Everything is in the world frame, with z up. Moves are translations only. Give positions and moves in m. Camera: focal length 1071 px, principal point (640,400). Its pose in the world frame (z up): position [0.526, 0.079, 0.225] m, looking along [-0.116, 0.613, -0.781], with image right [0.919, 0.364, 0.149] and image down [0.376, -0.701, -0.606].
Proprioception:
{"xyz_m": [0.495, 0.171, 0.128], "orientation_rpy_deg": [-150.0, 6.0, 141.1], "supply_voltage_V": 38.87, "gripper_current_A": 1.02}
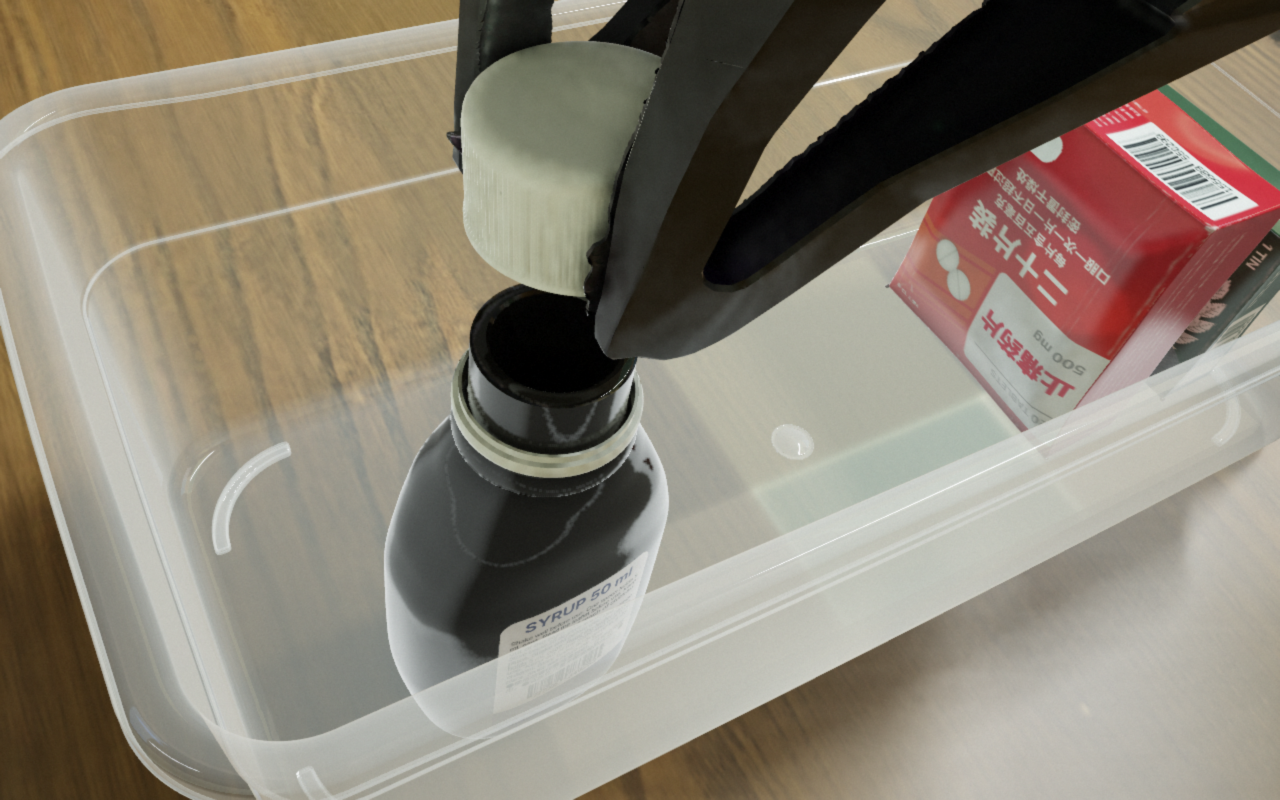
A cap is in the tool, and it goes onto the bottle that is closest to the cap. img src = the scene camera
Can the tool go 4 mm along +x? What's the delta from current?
[0.004, 0.000, 0.000]
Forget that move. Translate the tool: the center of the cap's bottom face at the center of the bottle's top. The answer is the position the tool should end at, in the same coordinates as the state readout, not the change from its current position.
[0.492, 0.173, 0.101]
